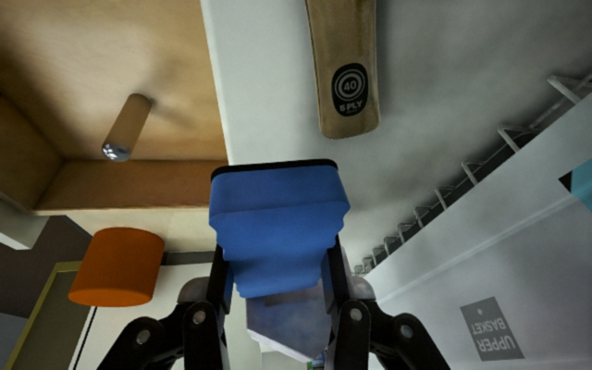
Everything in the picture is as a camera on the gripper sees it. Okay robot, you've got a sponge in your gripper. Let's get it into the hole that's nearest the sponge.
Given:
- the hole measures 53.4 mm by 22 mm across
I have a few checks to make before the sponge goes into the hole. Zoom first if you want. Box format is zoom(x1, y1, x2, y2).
zoom(190, 140, 380, 330)
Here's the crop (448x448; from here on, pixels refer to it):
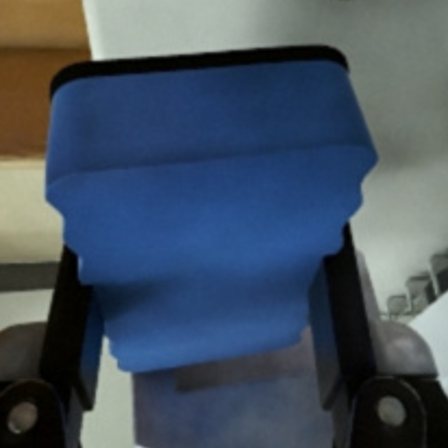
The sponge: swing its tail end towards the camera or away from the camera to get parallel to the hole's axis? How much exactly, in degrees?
towards, 1.5°
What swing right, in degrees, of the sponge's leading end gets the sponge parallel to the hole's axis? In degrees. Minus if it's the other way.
-1.2
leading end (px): (208, 324)
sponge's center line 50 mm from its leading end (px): (210, 253)
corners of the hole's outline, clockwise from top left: (168, 315), (337, 291), (356, 364), (175, 393)
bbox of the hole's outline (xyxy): [168, 291, 356, 393]
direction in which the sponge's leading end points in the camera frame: [-0.06, 0.62, 0.78]
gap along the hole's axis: 1.5 mm
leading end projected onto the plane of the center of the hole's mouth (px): (208, 325)
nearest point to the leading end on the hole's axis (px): (261, 337)
